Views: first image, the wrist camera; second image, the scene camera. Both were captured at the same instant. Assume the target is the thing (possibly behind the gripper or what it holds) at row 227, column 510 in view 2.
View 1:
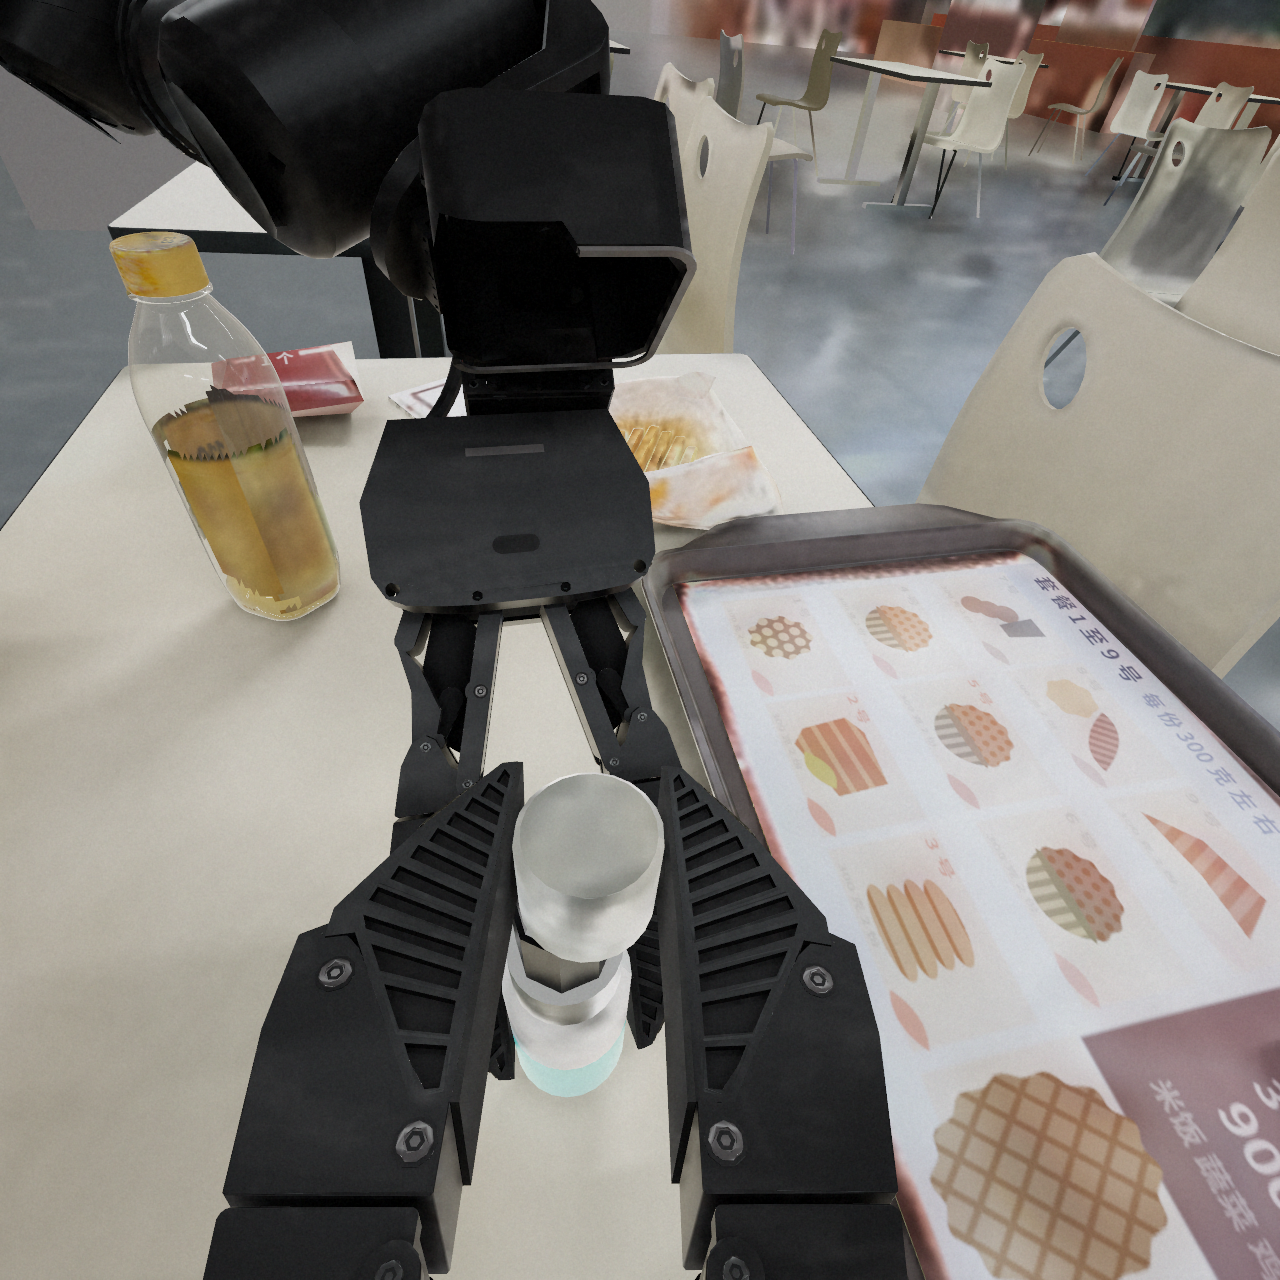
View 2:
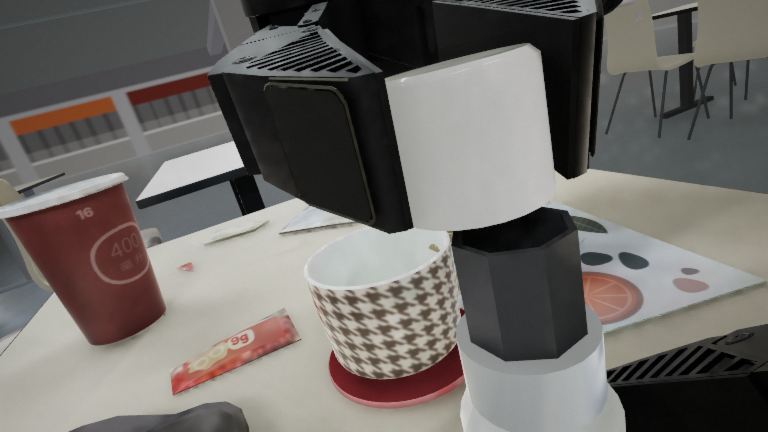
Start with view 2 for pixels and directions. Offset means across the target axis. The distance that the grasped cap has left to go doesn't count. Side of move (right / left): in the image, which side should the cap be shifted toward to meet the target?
Right
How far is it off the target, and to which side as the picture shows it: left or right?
5.9 mm to the left
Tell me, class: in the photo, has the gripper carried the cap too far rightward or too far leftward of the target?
It has carried it too far leftward.
